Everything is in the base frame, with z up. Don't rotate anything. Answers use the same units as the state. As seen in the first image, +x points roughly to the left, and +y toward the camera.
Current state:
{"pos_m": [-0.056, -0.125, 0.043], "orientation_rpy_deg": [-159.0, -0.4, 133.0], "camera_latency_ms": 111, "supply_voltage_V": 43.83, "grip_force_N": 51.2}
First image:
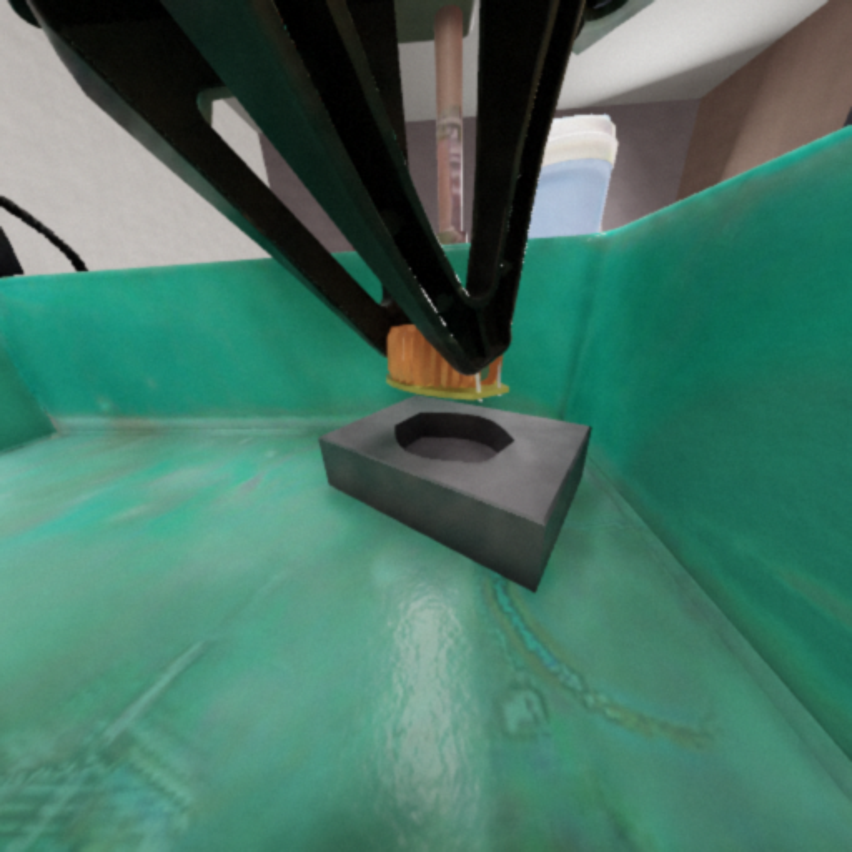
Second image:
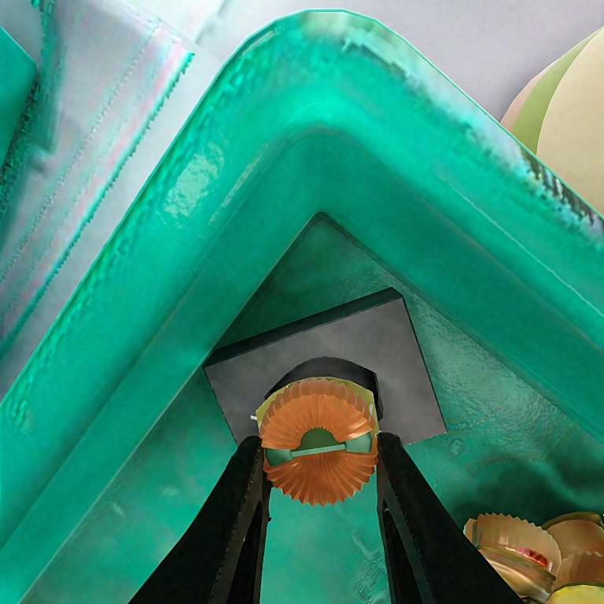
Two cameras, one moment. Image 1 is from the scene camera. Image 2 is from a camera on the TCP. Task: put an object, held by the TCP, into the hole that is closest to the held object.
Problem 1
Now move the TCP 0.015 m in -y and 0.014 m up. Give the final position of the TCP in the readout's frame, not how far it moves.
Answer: [-0.056, -0.140, 0.057]
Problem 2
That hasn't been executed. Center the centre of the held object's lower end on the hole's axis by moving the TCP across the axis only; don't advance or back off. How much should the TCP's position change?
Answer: [-0.002, 0.002, 0.000]
